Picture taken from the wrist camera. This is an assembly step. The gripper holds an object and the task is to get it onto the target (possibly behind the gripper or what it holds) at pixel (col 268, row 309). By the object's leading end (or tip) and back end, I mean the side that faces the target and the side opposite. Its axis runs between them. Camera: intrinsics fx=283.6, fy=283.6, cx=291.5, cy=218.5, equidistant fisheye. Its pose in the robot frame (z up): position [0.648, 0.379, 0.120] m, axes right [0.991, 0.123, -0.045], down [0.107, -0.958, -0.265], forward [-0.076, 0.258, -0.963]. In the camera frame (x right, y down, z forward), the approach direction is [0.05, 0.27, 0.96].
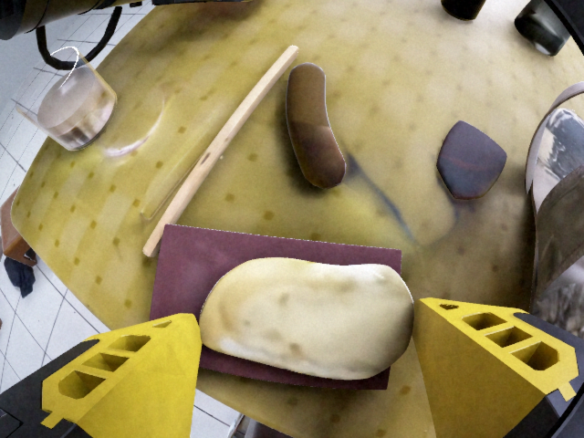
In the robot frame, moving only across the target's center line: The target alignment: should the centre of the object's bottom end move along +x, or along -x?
-x

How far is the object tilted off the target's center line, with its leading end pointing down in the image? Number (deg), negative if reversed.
-8

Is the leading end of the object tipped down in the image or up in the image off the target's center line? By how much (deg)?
Up, 8°

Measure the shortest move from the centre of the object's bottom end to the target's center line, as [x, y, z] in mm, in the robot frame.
[-14.7, 1.5, 0.0]

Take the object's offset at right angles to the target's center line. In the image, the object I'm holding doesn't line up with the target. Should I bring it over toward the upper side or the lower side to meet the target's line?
upper

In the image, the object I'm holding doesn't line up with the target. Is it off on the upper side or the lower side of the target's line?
lower

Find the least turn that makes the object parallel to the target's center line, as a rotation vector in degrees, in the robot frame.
[-8, -2, 0]

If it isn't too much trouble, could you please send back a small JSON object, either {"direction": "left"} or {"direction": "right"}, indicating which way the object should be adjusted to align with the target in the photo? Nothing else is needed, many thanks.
{"direction": "left"}

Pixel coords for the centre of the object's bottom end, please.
[306, 319]

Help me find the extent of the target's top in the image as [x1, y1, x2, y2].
[144, 221, 403, 391]

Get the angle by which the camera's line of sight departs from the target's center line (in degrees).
8°

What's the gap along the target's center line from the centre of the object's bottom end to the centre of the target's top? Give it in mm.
Unclear when looking along the axis: probably 0 to 8 mm. A look from the side would settle it.

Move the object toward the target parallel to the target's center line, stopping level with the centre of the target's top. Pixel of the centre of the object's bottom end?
[306, 318]
